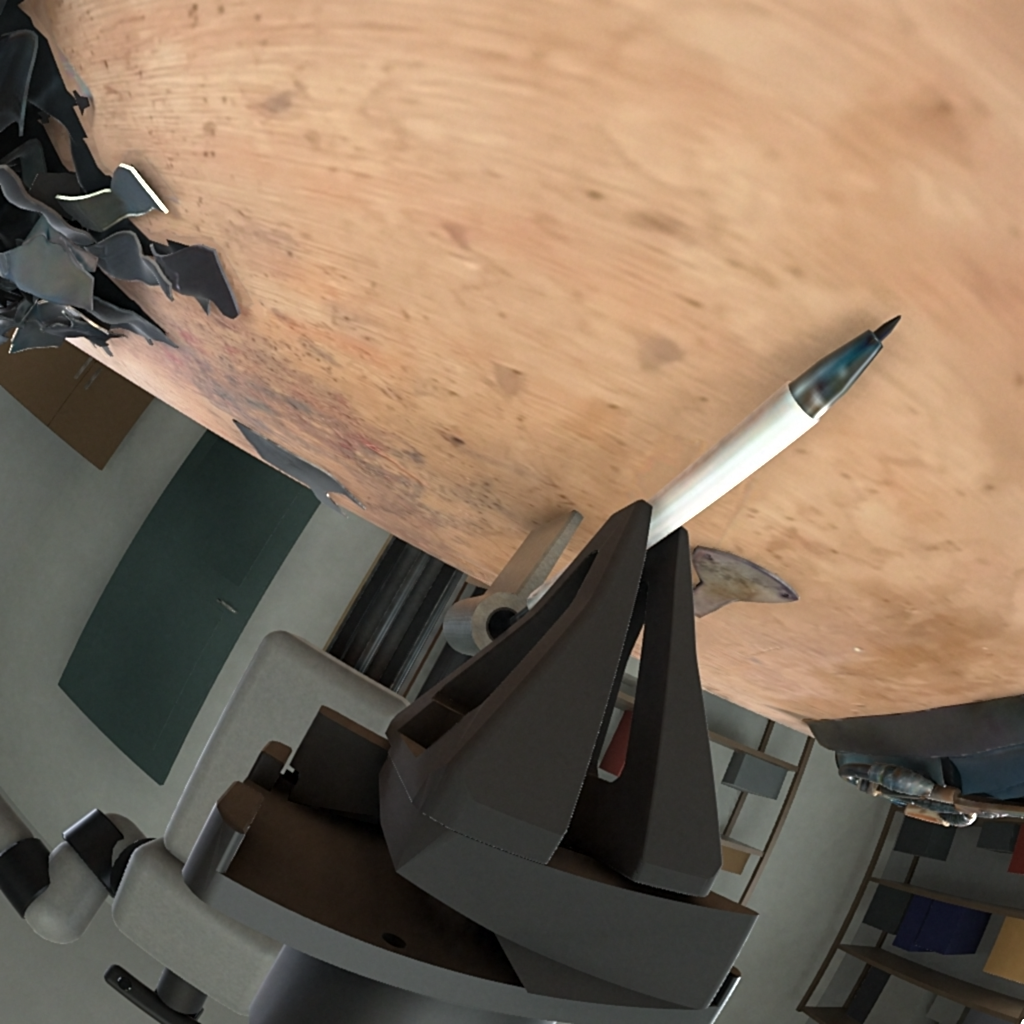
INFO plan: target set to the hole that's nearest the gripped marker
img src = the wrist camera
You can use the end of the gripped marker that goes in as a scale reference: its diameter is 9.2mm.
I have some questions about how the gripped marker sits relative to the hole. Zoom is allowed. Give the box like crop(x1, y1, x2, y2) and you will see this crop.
crop(460, 580, 560, 680)
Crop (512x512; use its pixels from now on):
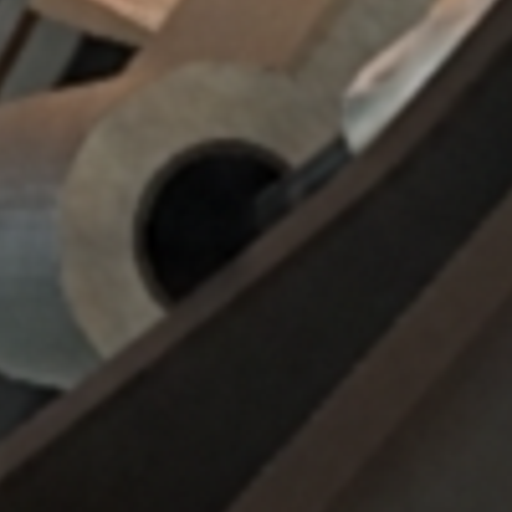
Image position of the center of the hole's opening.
(227,237)
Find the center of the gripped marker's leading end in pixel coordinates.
(275,219)
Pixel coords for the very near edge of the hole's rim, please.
(143,239)
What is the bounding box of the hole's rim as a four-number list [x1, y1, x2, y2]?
[144, 150, 309, 324]
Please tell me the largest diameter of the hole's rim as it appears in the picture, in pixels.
174
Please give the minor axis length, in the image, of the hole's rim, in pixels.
165
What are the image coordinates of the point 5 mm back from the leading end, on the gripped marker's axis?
(306,197)
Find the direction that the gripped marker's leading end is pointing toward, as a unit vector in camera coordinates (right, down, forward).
[-0.42, 0.48, 0.77]
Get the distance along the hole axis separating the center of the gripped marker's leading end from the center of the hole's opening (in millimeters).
2.3
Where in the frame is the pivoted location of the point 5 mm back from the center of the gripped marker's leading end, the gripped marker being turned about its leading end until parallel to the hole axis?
(300,218)
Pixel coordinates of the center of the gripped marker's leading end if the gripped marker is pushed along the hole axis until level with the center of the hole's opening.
(264,219)
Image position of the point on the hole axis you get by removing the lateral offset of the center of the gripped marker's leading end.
(238,237)
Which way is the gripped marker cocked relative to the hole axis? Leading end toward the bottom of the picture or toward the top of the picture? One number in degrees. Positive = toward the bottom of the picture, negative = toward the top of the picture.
17
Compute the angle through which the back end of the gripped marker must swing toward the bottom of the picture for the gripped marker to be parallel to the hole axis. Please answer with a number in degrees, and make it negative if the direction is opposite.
17
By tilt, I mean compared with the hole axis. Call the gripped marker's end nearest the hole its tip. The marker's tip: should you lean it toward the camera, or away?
away
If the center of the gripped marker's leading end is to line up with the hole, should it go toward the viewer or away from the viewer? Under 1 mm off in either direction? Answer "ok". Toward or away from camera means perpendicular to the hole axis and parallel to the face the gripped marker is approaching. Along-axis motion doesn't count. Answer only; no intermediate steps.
Toward
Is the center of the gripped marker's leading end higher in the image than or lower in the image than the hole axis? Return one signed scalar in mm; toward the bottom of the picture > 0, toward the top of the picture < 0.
-1.2
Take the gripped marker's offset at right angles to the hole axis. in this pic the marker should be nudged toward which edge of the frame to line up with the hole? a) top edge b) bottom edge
b
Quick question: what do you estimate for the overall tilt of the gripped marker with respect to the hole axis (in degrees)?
18
